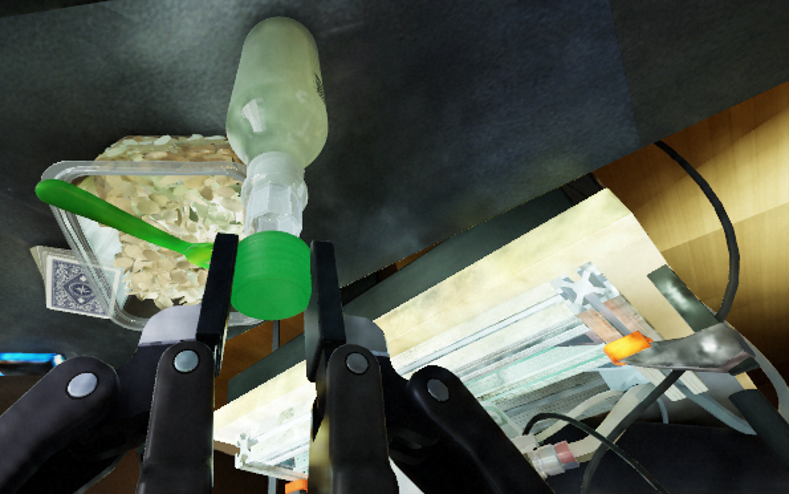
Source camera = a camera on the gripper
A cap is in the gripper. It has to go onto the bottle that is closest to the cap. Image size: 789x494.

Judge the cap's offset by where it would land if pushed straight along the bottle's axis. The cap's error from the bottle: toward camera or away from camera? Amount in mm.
Away from camera, 1.6 mm.
